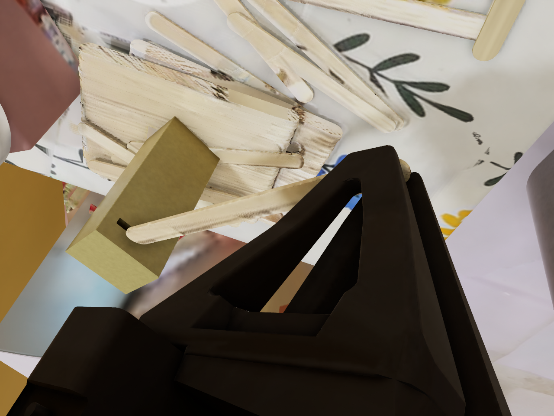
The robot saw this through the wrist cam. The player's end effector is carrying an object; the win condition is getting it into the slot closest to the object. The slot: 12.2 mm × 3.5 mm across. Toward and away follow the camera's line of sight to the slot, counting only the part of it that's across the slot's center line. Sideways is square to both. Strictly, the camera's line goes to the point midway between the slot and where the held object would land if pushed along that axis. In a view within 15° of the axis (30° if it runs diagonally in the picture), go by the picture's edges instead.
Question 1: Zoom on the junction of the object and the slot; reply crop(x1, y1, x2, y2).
crop(60, 180, 220, 340)
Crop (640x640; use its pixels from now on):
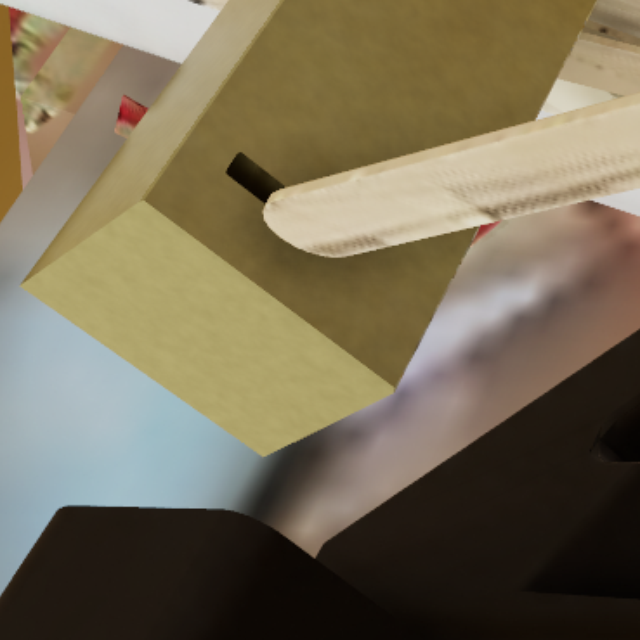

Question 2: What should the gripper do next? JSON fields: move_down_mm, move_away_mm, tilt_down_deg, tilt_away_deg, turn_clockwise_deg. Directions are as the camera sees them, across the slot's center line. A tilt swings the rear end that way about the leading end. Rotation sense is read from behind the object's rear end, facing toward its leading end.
{"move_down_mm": -3.8, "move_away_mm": 10.4, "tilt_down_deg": -12, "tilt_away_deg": -1, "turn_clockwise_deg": 8}
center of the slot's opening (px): [275, 195]
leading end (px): [282, 231]
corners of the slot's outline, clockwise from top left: [239, 150], [323, 216], [310, 239], [224, 172]
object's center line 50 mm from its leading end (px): [633, 143]
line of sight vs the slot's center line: 37 deg
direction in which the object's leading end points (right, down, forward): [-0.81, 0.20, 0.55]
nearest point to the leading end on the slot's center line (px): [329, 159]
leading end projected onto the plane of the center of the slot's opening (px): [227, 265]
